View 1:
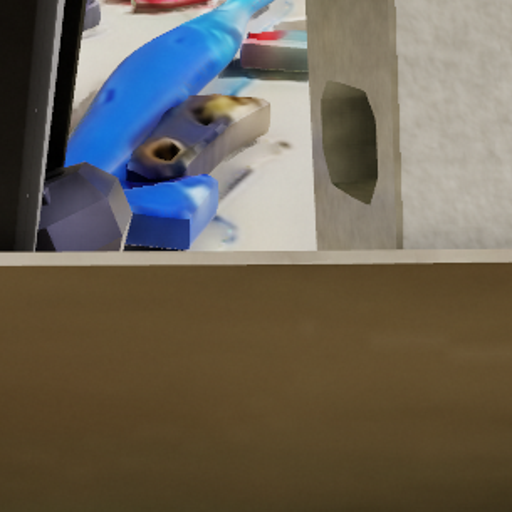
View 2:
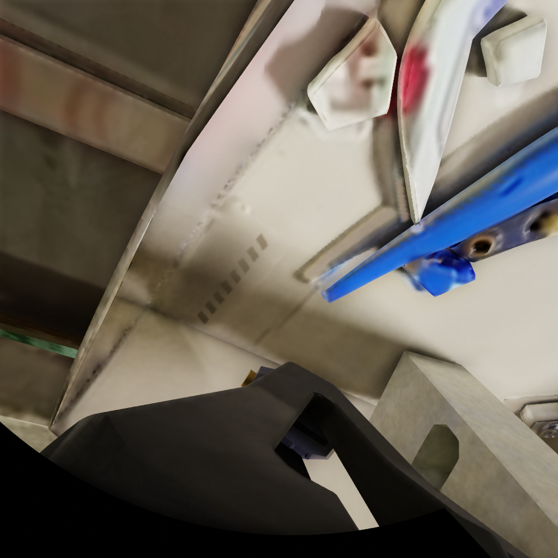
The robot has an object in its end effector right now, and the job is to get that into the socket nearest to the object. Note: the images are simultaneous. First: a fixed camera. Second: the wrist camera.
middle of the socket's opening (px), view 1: [347, 140]
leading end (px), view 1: [120, 205]
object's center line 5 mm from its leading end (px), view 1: [72, 223]
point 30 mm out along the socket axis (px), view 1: [58, 165]
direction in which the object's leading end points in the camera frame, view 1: [0.94, -0.35, 0.01]
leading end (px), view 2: [339, 441]
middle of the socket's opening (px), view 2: [433, 461]
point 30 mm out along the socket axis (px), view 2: [328, 439]
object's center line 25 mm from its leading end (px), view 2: [257, 385]
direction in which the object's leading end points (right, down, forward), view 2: [0.83, 0.56, -0.01]
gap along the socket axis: 24.5 mm
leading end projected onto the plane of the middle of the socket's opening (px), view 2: [420, 457]
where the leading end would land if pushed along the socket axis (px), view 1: [357, 182]

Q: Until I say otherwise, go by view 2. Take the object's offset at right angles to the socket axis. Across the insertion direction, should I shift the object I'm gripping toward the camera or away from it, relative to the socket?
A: I should shift it toward the camera.

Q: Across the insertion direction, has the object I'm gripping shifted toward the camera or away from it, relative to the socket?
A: It has shifted away from the camera.

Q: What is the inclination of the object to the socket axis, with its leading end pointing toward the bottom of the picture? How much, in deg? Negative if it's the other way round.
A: 21

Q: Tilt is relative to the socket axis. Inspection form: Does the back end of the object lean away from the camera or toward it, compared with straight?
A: The back end leans 7° away from the camera.

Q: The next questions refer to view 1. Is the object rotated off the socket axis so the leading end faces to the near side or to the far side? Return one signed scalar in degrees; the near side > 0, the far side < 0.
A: 16

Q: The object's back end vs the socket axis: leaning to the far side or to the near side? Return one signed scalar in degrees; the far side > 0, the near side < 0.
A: 16
